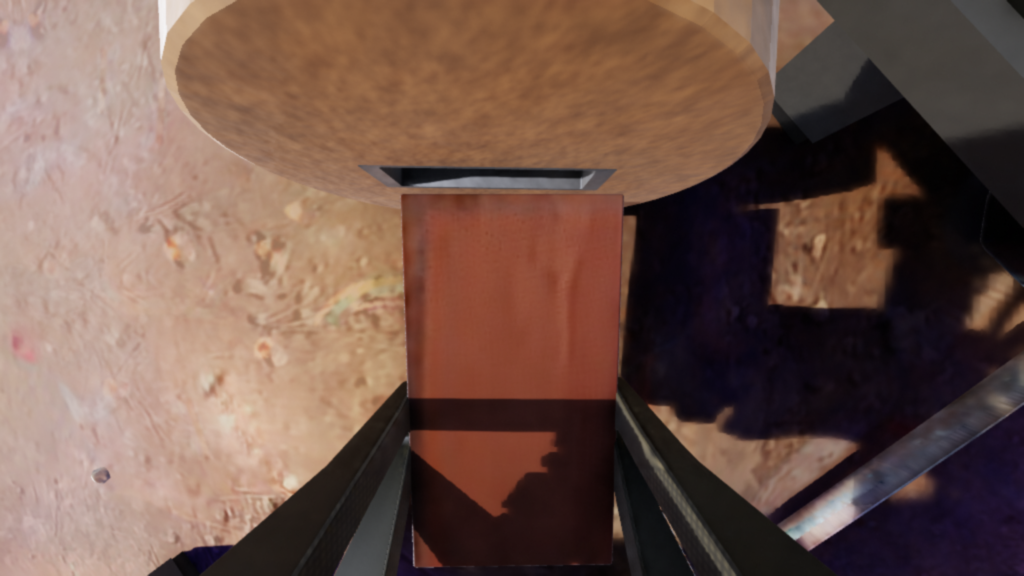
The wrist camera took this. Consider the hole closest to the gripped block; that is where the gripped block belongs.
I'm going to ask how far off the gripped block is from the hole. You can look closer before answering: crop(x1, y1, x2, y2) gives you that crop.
crop(300, 6, 870, 576)
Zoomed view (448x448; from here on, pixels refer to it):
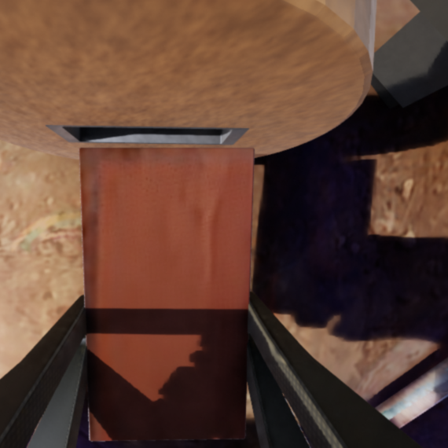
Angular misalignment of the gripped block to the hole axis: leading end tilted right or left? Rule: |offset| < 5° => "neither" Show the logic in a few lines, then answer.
Leading end at (166, 152)
50 mm back along its center line: (167, 277)
If it were straight, that would be at (164, 279)
The difference has a component of 2.5 px right
At about 2.48 px/mm, that's 2.5 / 2.48 = 1.0 mm
Its tail end leans asin(1.0 / 50) = 1° that way, so its leading end points left
=> neither
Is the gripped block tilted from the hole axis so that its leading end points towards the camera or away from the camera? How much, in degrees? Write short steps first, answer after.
If it were straight, the gripped block would be seen about 76° from end-on
It's seen about 79° from end-on
Its tail end leans 79 - 76 = 3° away from the camera, so its leading end points towards the camera
=> 3° towards
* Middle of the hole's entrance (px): (149, 136)
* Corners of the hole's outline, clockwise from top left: (61, 126), (233, 129), (221, 143), (80, 141)
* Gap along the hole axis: 7.3 mm
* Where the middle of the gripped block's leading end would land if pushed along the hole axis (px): (167, 133)
